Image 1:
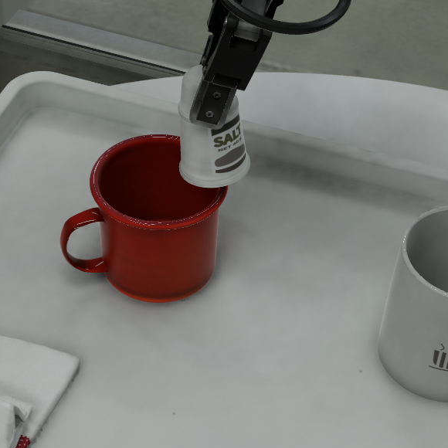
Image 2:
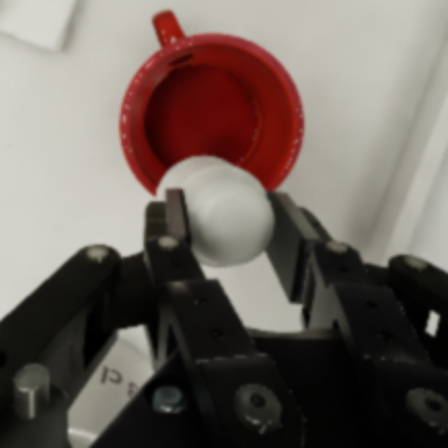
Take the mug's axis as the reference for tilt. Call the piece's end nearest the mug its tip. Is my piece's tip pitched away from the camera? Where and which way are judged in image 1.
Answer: No.
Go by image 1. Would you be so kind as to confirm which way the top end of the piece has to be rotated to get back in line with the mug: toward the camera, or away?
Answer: Toward
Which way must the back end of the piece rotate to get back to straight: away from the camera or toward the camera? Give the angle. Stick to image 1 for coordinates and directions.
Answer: Toward the camera, 5.0°
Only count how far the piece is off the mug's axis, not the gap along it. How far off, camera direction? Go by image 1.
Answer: 6 mm too close to the camera.
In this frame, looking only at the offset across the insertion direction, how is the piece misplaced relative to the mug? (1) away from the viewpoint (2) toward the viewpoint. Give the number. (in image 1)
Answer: 2
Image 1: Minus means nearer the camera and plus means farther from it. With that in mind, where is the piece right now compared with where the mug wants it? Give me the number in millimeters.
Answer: -6 mm
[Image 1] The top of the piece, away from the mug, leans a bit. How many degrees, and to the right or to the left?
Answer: 7.1° to the left
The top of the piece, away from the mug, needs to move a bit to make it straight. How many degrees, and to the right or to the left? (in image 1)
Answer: 7.1° to the right
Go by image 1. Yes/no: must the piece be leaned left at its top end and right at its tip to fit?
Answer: no
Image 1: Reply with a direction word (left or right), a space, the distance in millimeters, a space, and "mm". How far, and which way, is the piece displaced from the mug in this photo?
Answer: right 36 mm
